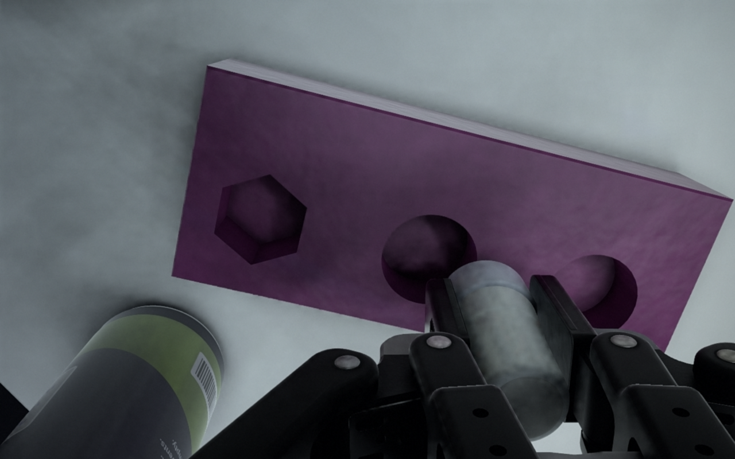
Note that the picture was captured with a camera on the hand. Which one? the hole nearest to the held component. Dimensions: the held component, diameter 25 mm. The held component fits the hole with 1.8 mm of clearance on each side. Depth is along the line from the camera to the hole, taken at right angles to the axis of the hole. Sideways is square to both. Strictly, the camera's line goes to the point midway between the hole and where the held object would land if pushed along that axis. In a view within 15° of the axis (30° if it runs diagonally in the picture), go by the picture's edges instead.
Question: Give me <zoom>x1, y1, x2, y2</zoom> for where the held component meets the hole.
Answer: <zoom>300, 139, 620, 459</zoom>
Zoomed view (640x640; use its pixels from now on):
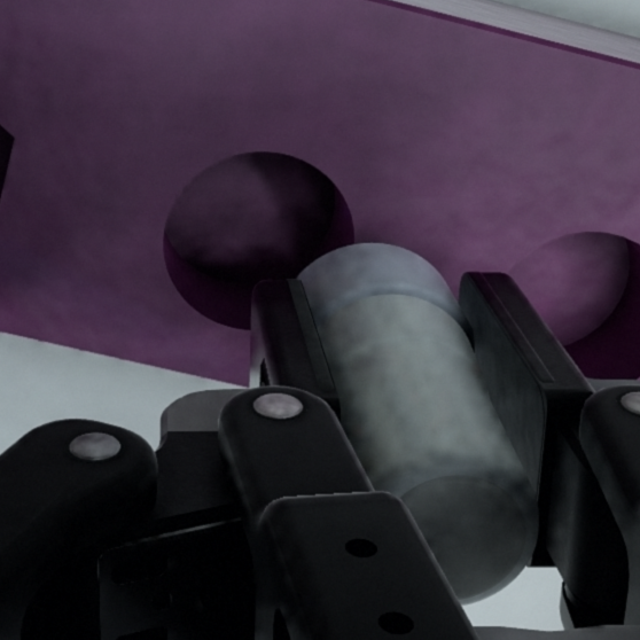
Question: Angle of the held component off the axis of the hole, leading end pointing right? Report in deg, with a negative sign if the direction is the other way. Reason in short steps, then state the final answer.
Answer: Leading end at [365, 323]
50 mm back along its center line: [449, 531]
If it were straight, that would be at [453, 528]
The difference has a component of 4.8 px left
At about 9.77 px/mm, that's 4.8 / 9.77 = 0.5 mm
Its tail end leans asin(0.5 / 50) = 1° that way, so its leading end points right
=> 1
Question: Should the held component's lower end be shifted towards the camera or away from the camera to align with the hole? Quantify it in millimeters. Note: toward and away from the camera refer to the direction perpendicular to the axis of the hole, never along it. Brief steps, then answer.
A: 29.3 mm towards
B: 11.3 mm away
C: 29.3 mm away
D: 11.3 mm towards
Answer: Leading end at [365, 323], hole at [258, 243]
Gap along the axis ≈ 13.9 mm
Pushed straight in, it lands at [348, 285]
Its miss has a component of 69.1 px away from the camera
Scale that way ≈ 6.13 px/mm
Offset = 69.1 / 6.13 = 11.3 mm
=> D
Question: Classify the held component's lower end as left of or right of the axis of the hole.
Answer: Right
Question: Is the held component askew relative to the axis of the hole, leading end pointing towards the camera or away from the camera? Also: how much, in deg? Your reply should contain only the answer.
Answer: 0°
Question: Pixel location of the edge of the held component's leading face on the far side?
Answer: [391, 398]
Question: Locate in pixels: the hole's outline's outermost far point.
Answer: [288, 325]
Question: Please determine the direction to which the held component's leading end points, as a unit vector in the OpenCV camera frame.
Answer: [0.00, -0.32, 0.95]
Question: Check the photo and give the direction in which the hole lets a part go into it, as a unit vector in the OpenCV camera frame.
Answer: [-0.01, -0.31, 0.95]
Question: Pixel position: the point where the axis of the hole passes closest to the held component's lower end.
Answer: [268, 279]
